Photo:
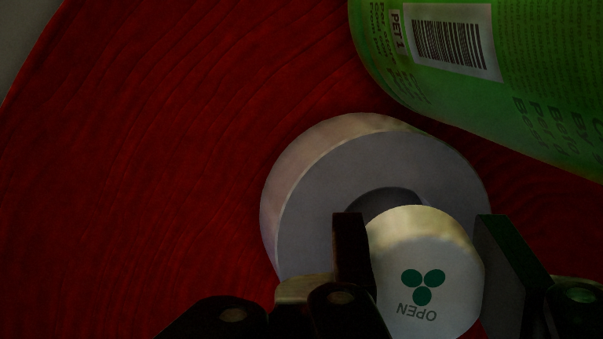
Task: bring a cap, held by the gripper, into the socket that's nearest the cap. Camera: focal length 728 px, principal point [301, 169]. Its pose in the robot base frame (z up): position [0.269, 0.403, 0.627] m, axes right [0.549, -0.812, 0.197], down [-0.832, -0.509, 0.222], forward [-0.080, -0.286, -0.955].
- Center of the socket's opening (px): [387, 241]
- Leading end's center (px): [410, 260]
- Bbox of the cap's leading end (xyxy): [349, 203, 471, 315]
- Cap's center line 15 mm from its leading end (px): [420, 288]
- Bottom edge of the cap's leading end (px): [407, 315]
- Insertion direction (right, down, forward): [-0.20, -0.22, 0.95]
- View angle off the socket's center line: 26°
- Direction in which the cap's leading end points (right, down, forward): [-0.01, -0.30, 0.95]
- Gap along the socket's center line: 2.27 cm
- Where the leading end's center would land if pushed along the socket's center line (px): [382, 232]
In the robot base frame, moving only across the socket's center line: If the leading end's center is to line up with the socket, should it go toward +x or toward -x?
-x
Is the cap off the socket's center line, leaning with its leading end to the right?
Yes
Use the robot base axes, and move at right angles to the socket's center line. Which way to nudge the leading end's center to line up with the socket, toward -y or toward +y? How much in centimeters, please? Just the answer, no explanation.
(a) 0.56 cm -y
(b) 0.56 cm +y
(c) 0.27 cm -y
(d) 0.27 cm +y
c
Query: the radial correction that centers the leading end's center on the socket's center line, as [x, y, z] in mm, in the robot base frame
[-1.4, -2.7, 0.0]
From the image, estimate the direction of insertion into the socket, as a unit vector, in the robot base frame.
[0.00, 0.00, -1.00]
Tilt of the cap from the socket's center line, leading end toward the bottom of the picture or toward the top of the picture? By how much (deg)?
Up, 4°
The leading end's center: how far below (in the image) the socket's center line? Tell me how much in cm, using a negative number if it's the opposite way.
-0.27
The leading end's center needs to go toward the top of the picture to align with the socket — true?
No
